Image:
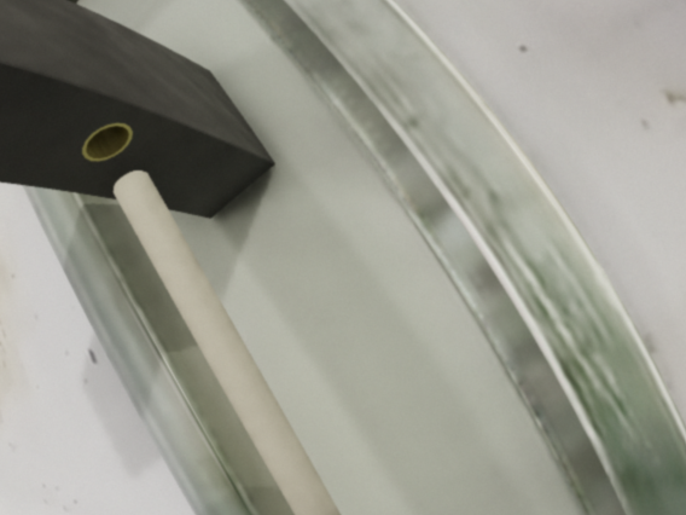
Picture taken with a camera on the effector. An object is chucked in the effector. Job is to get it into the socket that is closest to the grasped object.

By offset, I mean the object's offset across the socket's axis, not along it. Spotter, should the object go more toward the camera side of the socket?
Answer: No

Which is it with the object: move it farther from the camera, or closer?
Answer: Move it farther from the camera, 8.8 mm.

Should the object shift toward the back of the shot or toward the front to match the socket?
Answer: Toward the back

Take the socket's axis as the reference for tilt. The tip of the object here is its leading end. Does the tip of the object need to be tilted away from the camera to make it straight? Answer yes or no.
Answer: yes

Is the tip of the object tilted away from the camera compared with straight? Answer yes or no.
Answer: no

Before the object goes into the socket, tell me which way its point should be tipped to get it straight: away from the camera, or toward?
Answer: Away
